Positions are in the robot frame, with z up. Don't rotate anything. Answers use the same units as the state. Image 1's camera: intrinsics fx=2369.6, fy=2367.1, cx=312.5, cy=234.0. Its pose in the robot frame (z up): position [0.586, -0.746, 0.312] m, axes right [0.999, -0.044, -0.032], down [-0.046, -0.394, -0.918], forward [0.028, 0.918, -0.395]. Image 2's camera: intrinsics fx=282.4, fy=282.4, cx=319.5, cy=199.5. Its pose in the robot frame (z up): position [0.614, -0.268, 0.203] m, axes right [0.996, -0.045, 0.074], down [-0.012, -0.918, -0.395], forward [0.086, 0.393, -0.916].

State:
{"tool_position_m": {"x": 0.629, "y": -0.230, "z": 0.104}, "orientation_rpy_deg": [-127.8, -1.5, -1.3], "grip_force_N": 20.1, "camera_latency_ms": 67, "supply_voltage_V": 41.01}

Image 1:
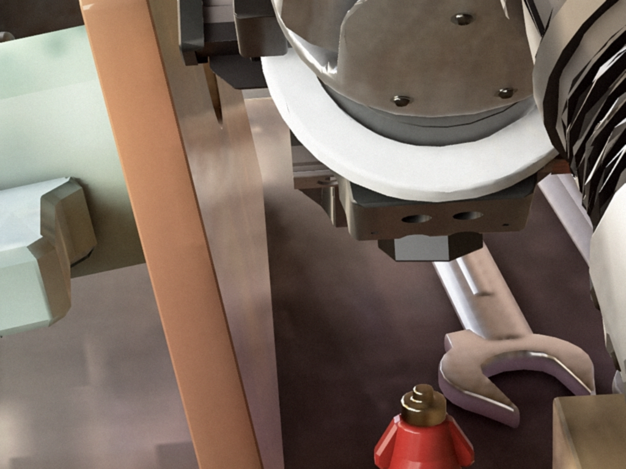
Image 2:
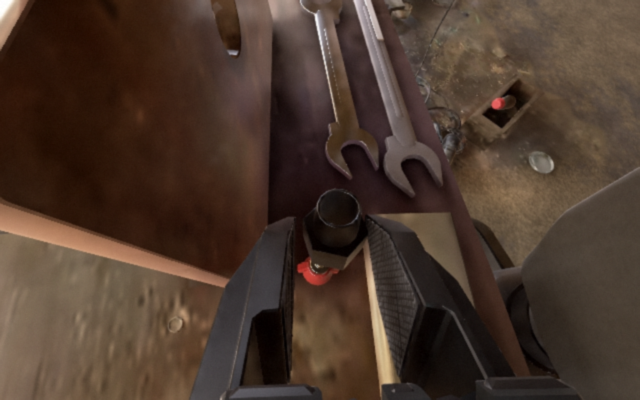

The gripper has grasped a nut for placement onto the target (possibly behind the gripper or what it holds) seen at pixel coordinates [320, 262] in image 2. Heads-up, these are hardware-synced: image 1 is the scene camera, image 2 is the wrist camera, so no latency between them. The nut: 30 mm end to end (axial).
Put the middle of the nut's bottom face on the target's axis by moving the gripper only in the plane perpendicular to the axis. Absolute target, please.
{"x": 0.627, "y": -0.231, "z": 0.104}
